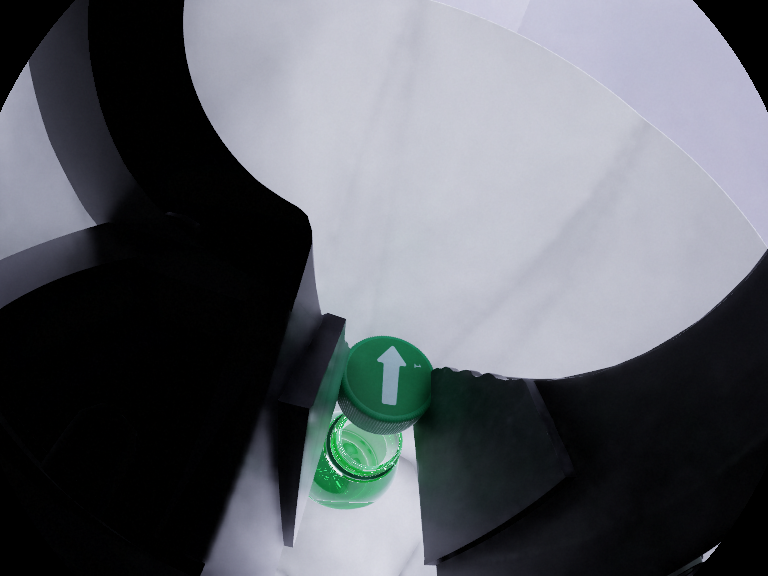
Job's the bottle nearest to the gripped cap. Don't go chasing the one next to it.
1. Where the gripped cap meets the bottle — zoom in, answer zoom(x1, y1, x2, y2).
zoom(260, 280, 470, 490)
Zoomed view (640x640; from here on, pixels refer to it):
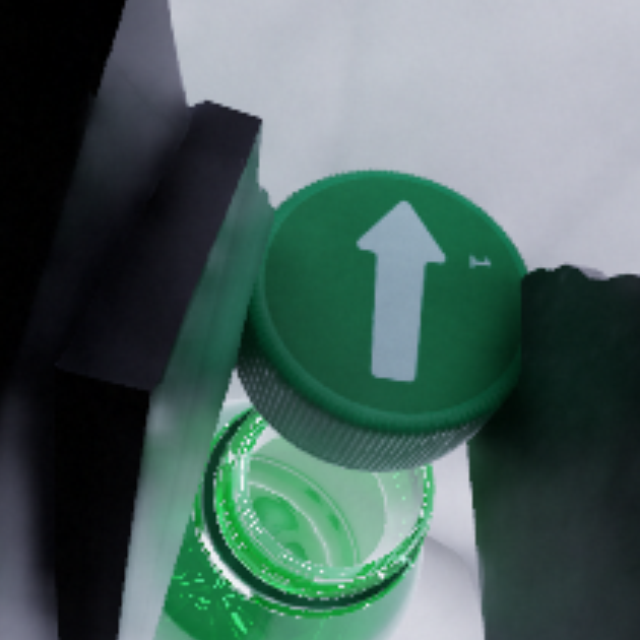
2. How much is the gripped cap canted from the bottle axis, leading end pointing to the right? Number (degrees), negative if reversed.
1.6
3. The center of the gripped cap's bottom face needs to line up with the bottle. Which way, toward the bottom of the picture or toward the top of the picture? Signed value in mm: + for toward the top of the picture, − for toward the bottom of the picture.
-11.5
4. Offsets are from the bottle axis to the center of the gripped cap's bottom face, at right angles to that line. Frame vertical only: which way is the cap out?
Toward the top
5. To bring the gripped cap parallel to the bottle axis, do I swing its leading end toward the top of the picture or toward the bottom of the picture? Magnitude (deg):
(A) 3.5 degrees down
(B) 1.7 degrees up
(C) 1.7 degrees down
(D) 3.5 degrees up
D
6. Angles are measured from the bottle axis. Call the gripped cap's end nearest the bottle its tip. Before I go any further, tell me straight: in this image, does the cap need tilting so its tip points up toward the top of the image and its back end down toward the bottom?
Yes
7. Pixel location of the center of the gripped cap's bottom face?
[370, 341]
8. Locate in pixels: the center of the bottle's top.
[337, 480]
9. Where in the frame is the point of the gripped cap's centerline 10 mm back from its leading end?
[392, 299]
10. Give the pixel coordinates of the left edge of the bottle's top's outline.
[234, 471]
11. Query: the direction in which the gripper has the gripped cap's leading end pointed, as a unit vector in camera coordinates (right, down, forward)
[-0.23, 0.70, 0.68]
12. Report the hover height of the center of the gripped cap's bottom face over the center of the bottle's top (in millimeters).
18.8 mm
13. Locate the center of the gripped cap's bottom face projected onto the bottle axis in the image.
[377, 443]
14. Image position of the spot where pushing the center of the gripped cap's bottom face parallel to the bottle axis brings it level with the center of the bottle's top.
[332, 393]
